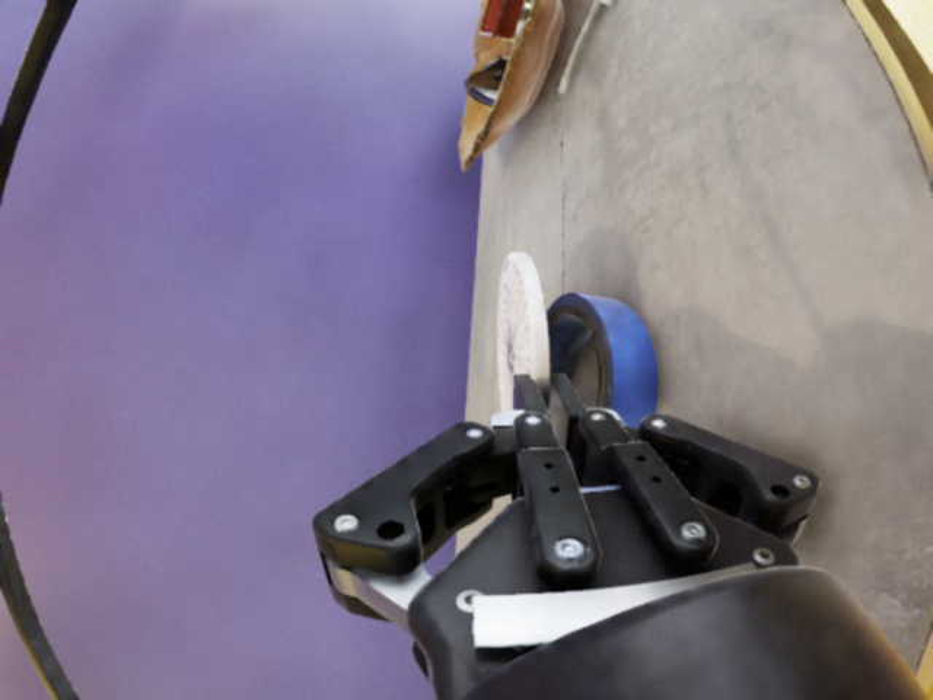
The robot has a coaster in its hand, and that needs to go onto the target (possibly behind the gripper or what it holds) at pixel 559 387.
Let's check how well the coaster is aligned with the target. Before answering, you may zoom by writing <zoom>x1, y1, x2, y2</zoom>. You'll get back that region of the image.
<zoom>340, 90, 820, 570</zoom>
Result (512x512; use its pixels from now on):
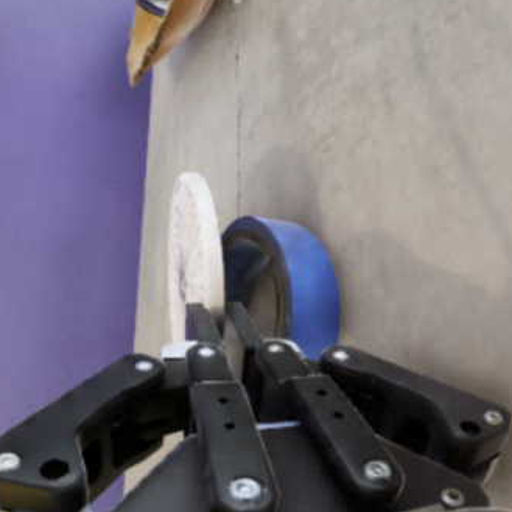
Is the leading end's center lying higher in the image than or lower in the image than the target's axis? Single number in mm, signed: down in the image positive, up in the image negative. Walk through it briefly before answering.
Leading end at (198, 285), target at (234, 316)
Gap along the axis ≈ 17.8 mm
Pushed straight on, it lands at (232, 288)
Its miss has a component of 27.7 px up in the image
Scale that way ≈ 2.12 px/mm
Offset = 27.7 / 2.12 = 13.1 mm
Final answer: -13.1
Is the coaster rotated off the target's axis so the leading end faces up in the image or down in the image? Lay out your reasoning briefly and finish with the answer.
Leading end at (198, 285)
10 mm back along its center line: (177, 286)
If it were straight, that would be at (178, 283)
The difference has a component of 2.9 px down in the image
At about 2.18 px/mm, that's 2.9 / 2.18 = 1.3 mm
Its rear end leans asin(1.3 / 10) = 7° that way, so its leading end points up in the image
Final answer: up
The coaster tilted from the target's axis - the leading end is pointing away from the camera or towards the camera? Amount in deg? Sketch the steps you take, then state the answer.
Leading end at (198, 285)
10 mm back along its center line: (177, 286)
If it were straight, that would be at (178, 283)
The difference has a component of 1.5 px away from the camera
At about 0.75 px/mm, that's 1.5 / 0.75 = 2.0 mm
Its rear end leans asin(2.0 / 10) = 12° that way, so its leading end points towards the camera
Final answer: towards, 12°
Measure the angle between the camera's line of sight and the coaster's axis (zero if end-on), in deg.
79°
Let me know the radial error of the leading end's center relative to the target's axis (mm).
13.8 mm
